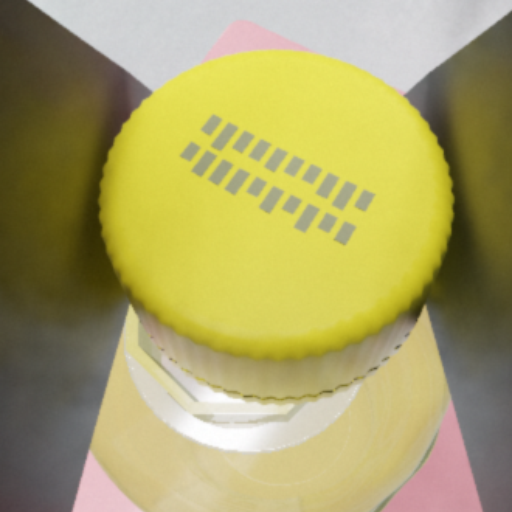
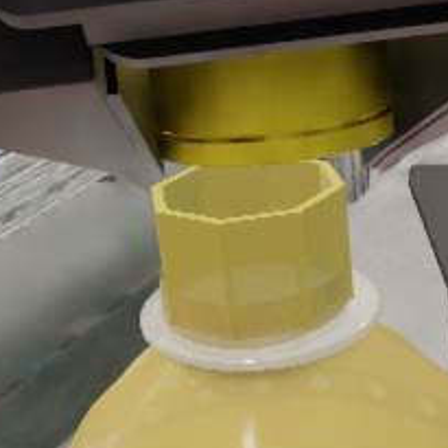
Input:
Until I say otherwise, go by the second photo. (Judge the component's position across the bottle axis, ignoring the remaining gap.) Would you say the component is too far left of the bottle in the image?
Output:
No

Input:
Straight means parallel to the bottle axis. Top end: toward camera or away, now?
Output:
away

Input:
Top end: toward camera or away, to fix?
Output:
toward

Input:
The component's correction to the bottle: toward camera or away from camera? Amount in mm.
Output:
Toward camera, 4 mm.
